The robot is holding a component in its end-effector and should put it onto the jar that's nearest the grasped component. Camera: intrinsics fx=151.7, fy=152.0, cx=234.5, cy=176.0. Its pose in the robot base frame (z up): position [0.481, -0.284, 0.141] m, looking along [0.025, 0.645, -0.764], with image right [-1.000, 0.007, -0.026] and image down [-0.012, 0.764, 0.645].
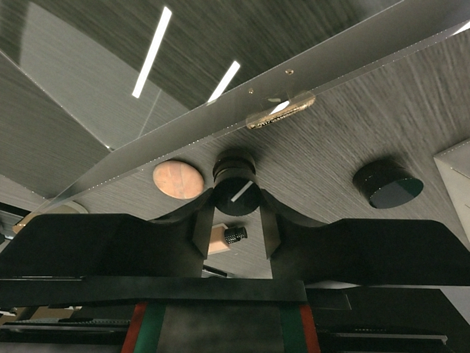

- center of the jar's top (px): (233, 182)
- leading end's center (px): (236, 188)
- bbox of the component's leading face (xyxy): [214, 167, 259, 205]
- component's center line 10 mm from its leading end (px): (236, 194)
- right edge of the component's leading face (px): (259, 188)
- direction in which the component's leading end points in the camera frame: [0.02, -0.52, 0.86]
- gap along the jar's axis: 0.46 cm
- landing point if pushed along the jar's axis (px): (237, 184)
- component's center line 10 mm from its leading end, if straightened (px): (236, 195)
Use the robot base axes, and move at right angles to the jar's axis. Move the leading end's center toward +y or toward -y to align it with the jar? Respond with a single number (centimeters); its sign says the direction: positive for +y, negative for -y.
-0.29
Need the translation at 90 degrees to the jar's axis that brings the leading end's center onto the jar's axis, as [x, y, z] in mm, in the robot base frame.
[3.2, -2.9, 0.0]
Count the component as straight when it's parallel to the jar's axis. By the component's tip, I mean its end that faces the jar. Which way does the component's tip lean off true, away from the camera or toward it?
Away
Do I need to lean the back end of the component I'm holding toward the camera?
No.
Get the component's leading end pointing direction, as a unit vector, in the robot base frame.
[0.01, 0.16, -0.99]
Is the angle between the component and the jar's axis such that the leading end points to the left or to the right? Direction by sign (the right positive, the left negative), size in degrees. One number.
0
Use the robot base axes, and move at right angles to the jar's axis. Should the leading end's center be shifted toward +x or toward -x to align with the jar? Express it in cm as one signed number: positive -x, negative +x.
-0.32
